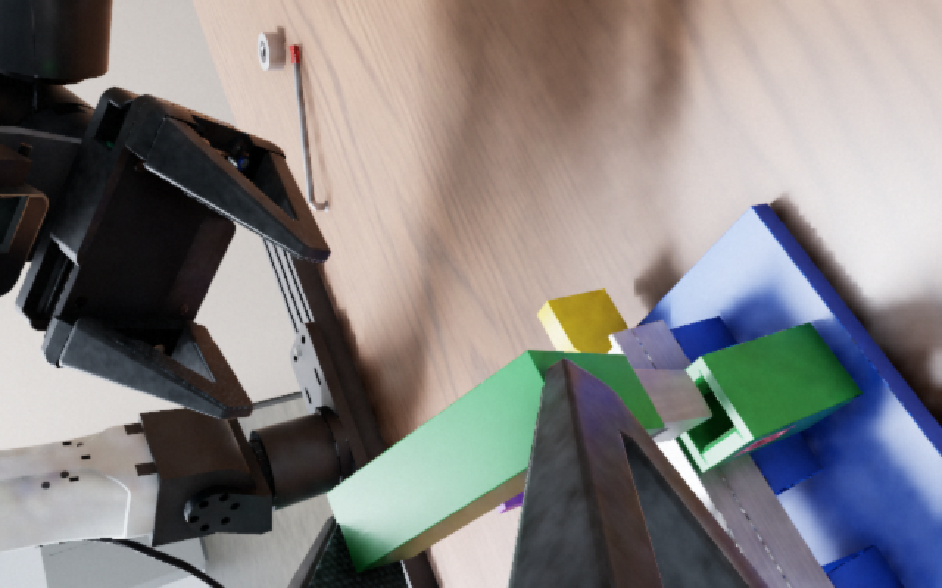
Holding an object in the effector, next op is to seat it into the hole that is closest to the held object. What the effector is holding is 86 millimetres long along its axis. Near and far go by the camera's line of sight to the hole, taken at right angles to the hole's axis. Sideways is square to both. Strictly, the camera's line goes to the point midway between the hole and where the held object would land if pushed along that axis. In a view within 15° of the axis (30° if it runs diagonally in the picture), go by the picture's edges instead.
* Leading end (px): [685, 404]
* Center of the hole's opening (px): [701, 415]
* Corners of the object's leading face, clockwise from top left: [657, 396], [691, 375], [714, 413], [678, 434]
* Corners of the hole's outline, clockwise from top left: [670, 403], [702, 376], [735, 428], [700, 453]
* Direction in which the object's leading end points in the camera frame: [0.60, 0.09, 0.80]
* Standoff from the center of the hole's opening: 8.7 mm
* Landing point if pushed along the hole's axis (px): [707, 397]
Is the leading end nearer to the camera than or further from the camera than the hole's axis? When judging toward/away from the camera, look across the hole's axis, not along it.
Nearer
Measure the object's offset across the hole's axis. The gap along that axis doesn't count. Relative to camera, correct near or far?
Far
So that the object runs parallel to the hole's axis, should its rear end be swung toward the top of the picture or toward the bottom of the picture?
Down
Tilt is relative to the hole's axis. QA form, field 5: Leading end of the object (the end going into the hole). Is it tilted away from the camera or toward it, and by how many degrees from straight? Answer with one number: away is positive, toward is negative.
26°
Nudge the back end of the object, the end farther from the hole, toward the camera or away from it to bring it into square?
Away from it
